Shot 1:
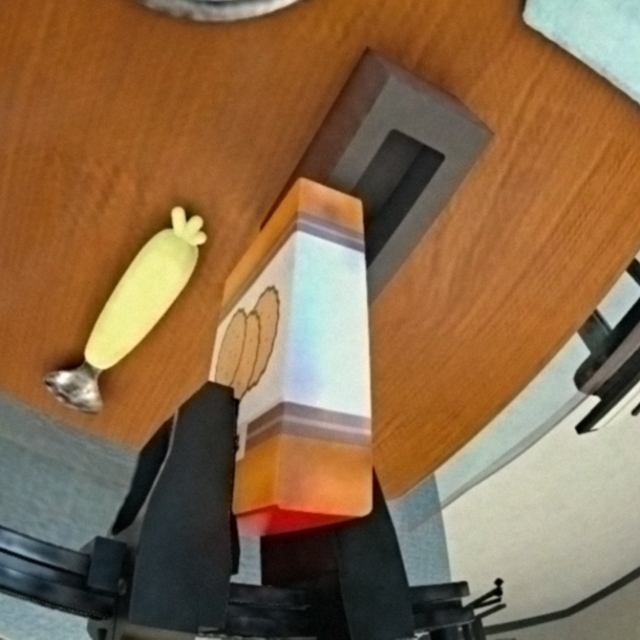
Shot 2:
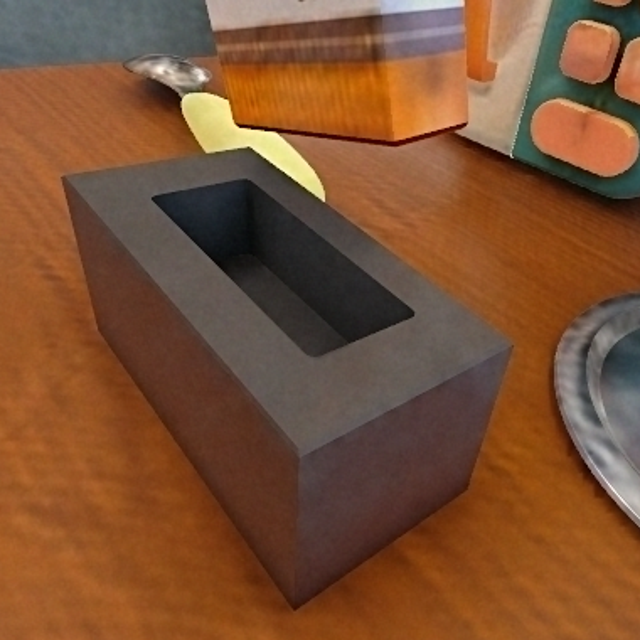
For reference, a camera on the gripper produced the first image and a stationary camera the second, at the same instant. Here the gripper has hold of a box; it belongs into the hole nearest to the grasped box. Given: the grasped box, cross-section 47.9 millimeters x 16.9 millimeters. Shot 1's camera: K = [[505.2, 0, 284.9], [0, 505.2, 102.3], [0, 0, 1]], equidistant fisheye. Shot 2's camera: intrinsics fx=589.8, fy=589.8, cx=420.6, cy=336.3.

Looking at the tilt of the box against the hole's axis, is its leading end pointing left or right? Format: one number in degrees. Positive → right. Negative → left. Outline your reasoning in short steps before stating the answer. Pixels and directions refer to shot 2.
Leading end at (340, 128)
10 mm back along its center line: (331, 67)
If it were straight, that would be at (344, 70)
The difference has a component of 12.3 px left
At about 6.0 px/mm, that's 12.3 / 6.0 = 2.1 mm
Its tail end leans asin(2.1 / 10) = 12° that way, so its leading end points right
So: 12
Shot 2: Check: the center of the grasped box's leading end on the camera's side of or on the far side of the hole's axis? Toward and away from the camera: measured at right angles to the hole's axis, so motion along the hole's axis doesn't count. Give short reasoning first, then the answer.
Shot 2: leading end at (340, 128), hole at (273, 251)
Shot 1: leading end at (287, 243), hole at (372, 213)
Let g be the gap along the axis, d the offset away from shot 2's camera, and s the offset to the right in shot 2
s ≈ 10.4 mm
In shot 2 it looks 21.9 mm out along the axis: 0.85 g + 0.52 d - 0.03 s = 21.9
In shot 1 it looks -23.4 mm across the axis (right is positive): -0.99 d - 0.13 s = -23.4
Solving: g = 12.5 mm, d = 22.3 mm
So: Far side
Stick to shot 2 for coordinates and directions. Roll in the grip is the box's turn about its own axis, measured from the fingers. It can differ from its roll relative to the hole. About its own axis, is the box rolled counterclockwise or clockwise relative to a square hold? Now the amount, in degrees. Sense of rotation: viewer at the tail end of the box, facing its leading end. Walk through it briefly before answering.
Across its leading end, its midline runs from (301, 138) to (376, 120)
Square in the fingers, that would run from (299, 137) to (377, 120)
So it's rolled about 3° counterclockwise
So: Counterclockwise, 3 degrees
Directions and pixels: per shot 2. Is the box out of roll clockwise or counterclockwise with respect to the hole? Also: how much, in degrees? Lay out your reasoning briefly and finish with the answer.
Across its leading end, its midline runs from (301, 138) to (376, 120)
Matched to the hole, that would run from (300, 137) to (377, 120)
So it's rolled about 2° counterclockwise
So: Counterclockwise, 2 degrees
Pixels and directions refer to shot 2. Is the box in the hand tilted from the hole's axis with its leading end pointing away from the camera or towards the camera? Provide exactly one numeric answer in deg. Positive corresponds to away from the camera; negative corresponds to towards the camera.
-12
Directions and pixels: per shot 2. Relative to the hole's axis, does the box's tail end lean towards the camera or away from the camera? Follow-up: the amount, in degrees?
Away, 12 degrees
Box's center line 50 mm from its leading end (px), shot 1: (271, 425)
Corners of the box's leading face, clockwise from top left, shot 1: (299, 172), (363, 197), (278, 295), (225, 278)
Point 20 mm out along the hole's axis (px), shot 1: (386, 253)
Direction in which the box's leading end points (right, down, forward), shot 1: [0.07, -0.56, 0.82]
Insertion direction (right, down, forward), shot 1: [-0.02, -0.31, 0.95]
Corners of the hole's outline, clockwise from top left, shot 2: (148, 196), (247, 177), (419, 314), (311, 359)
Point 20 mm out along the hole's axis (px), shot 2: (272, 126)
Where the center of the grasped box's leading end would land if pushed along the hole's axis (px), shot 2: (336, 193)
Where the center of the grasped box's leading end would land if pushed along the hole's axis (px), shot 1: (286, 218)
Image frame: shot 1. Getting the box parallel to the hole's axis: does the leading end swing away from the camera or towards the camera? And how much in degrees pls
Away, 15 degrees
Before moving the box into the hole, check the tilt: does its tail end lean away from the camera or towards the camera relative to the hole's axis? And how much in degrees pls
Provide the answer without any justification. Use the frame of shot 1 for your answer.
Away, 15 degrees
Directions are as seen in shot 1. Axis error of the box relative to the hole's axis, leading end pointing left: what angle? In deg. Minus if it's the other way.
-8
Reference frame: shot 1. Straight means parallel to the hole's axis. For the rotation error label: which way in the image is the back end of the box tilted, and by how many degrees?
Left, 8°
